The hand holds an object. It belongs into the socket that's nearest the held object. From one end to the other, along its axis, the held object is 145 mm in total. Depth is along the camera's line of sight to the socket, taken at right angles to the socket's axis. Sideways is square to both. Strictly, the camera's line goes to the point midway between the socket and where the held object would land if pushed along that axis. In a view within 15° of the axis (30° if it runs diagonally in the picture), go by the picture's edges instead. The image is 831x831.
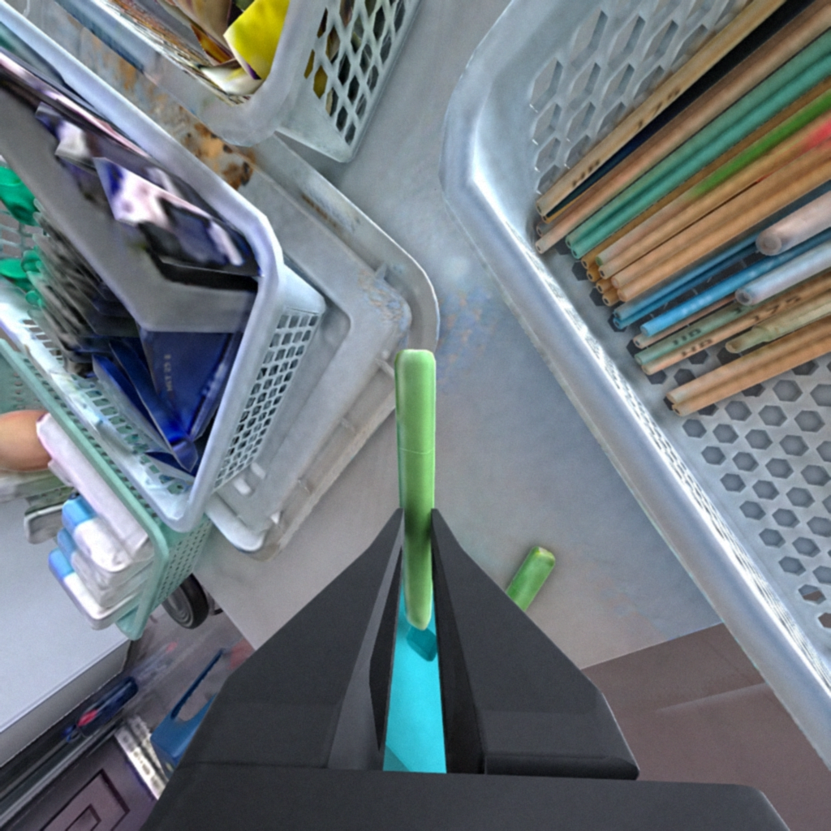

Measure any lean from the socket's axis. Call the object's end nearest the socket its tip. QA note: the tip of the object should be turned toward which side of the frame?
Left
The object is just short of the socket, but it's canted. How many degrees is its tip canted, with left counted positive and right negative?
-15°
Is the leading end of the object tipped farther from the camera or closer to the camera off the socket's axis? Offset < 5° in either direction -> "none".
farther
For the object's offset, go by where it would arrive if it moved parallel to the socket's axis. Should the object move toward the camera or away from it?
away
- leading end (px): (417, 620)
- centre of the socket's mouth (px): (422, 640)
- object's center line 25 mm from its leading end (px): (417, 588)
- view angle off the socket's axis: 33°
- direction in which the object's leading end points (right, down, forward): [0.01, 0.94, 0.34]
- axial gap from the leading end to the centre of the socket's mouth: 17.9 mm
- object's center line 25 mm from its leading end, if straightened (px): (431, 589)
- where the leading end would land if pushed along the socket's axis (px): (408, 639)
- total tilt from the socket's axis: 17°
